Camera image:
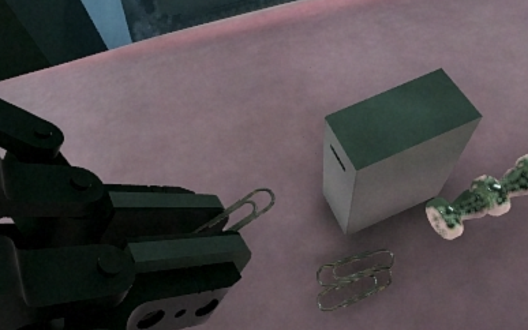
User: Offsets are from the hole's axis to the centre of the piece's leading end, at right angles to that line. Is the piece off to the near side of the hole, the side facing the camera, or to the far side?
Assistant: near
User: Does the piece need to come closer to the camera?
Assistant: No.
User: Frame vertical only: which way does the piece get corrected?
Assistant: Toward the top
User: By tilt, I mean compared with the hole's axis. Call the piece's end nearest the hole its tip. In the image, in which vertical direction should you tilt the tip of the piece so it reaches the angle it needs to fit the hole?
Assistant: Down
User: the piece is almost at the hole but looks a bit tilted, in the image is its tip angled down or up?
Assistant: its tip is angled up.
